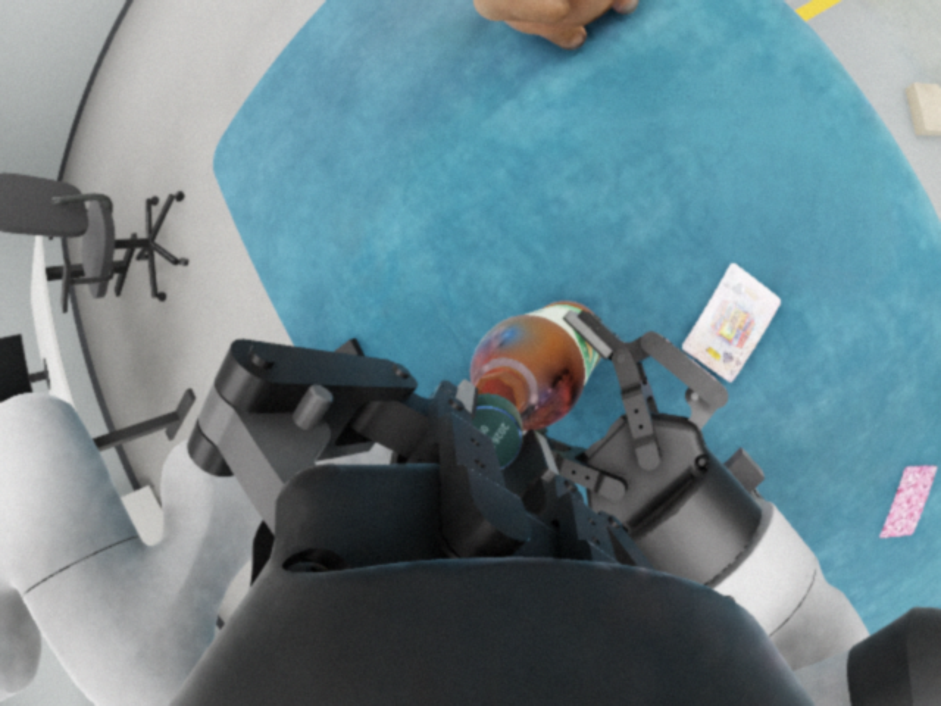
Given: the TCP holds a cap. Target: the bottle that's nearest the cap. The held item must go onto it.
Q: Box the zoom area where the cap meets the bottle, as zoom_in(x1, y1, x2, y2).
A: zoom_in(430, 330, 580, 480)
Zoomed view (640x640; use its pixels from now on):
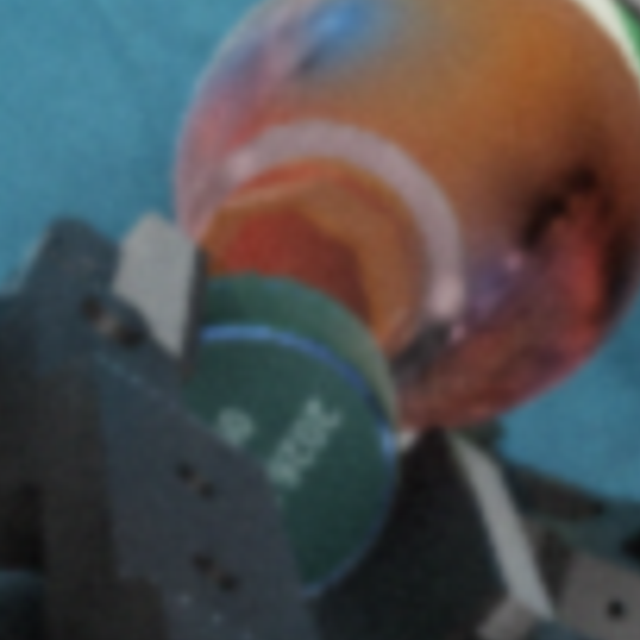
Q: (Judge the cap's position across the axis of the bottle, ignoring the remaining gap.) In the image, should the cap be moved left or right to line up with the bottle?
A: Left
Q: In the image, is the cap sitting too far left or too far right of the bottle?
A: Right
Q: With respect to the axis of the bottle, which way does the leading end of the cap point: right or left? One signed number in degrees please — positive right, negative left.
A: -18
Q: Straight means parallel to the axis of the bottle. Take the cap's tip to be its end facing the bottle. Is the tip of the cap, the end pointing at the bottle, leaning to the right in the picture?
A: No
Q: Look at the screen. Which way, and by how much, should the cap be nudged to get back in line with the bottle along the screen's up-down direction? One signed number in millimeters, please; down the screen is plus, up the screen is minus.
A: -7 mm
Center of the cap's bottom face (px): [249, 412]
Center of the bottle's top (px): [280, 300]
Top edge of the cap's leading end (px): [250, 271]
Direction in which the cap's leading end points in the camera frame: [0.08, -0.18, 0.98]
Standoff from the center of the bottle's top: 0.015 m
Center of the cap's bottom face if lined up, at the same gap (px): [229, 344]
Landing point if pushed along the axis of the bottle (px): [298, 363]
